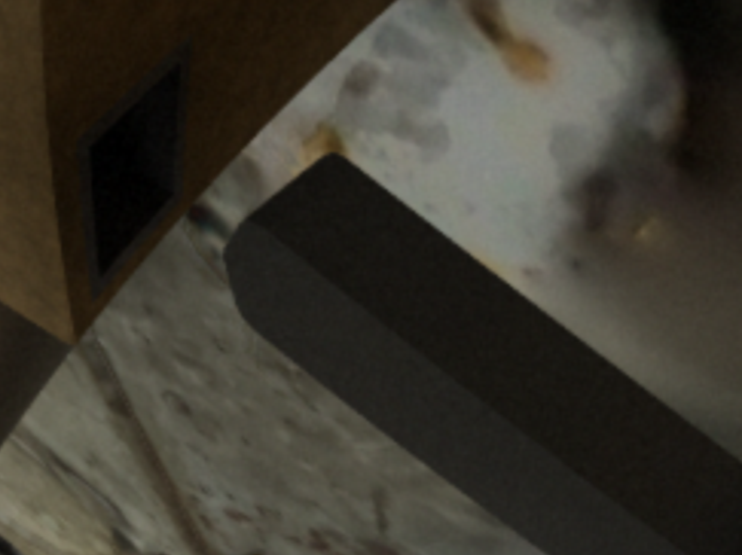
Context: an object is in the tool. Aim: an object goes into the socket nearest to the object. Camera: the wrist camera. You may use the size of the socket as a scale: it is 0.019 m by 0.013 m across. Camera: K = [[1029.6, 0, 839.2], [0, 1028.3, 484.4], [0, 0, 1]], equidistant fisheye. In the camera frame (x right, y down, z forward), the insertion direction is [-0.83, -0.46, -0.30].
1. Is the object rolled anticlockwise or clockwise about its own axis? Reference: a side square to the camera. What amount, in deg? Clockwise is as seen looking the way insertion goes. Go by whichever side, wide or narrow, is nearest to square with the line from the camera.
clockwise, 31°
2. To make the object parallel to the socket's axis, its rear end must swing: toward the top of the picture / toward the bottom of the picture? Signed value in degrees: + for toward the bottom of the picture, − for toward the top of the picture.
-8
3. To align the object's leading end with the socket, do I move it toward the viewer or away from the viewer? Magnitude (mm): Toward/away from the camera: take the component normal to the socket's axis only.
toward, 11 mm
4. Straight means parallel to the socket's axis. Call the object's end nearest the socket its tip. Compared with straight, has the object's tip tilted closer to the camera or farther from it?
Farther from the camera.
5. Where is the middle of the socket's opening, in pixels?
(136, 173)
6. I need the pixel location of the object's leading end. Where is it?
(262, 219)
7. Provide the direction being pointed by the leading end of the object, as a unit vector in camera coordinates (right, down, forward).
[-0.78, -0.59, -0.20]
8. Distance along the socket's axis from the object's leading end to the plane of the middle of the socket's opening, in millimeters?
11 mm
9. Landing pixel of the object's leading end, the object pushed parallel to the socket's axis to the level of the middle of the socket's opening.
(184, 174)
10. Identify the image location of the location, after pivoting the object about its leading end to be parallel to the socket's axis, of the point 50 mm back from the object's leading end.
(675, 448)
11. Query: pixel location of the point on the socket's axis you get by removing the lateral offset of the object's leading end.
(221, 221)
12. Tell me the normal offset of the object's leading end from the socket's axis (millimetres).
12 mm
